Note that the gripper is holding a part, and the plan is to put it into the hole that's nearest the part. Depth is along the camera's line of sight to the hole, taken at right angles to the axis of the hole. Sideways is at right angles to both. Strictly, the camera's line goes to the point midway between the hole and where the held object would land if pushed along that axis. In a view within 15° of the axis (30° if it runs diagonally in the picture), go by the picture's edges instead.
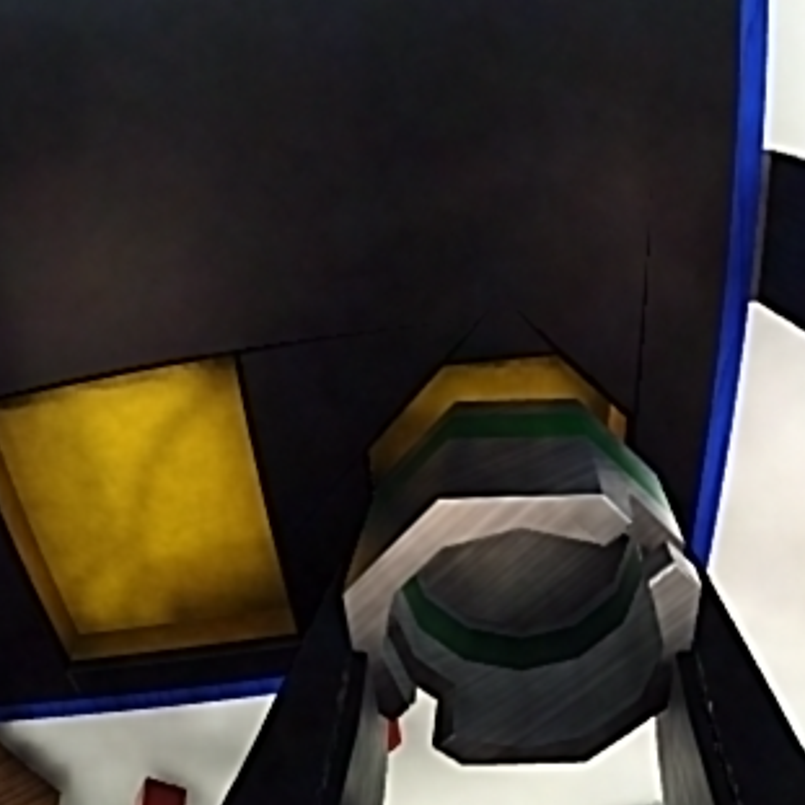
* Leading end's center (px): (518, 526)
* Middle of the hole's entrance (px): (503, 484)
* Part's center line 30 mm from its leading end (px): (522, 651)
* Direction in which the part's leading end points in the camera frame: [0.03, -0.50, 0.87]
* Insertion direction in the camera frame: [-0.19, -0.56, 0.81]
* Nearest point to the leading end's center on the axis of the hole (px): (520, 523)
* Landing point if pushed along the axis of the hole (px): (502, 487)
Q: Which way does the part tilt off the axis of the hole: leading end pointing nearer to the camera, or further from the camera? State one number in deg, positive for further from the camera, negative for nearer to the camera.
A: 9
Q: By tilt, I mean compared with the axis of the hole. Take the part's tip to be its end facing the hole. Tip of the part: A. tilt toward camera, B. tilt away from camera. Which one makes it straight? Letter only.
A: A
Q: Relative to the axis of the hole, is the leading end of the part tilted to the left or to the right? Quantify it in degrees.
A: Right, 10 deg
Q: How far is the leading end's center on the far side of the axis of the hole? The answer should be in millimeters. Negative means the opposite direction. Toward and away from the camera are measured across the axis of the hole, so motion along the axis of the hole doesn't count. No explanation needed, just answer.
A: 0.4
